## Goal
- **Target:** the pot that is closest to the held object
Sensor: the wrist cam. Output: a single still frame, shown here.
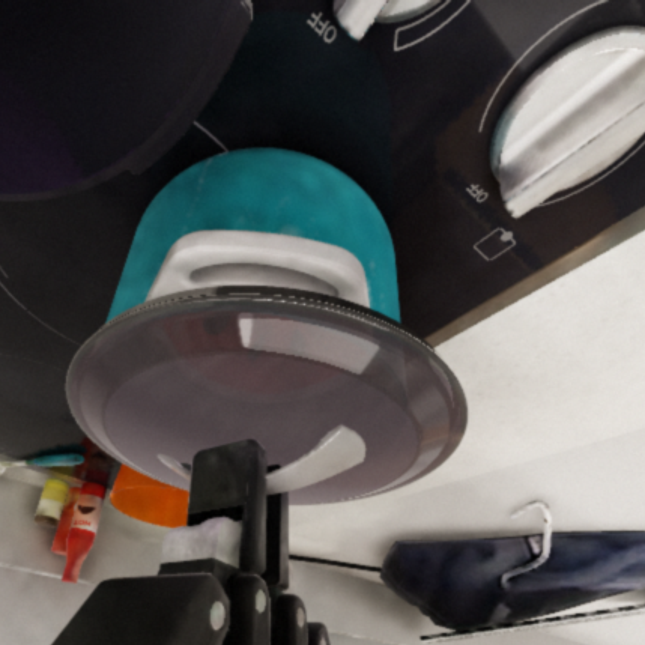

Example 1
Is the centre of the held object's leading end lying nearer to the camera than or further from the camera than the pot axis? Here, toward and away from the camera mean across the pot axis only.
nearer
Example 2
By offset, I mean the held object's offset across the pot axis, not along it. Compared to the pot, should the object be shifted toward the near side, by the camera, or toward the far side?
Toward the far side, 15.5 mm.
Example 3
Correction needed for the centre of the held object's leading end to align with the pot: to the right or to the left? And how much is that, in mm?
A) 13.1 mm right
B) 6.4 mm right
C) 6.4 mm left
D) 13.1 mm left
C
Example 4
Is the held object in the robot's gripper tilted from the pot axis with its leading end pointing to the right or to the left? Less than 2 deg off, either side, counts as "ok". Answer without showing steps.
ok
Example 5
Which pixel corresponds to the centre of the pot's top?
[239, 411]
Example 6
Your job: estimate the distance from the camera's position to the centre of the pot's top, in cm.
15.6 cm
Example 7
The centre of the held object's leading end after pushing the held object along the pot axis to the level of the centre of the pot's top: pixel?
[261, 387]
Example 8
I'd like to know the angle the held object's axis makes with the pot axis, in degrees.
1
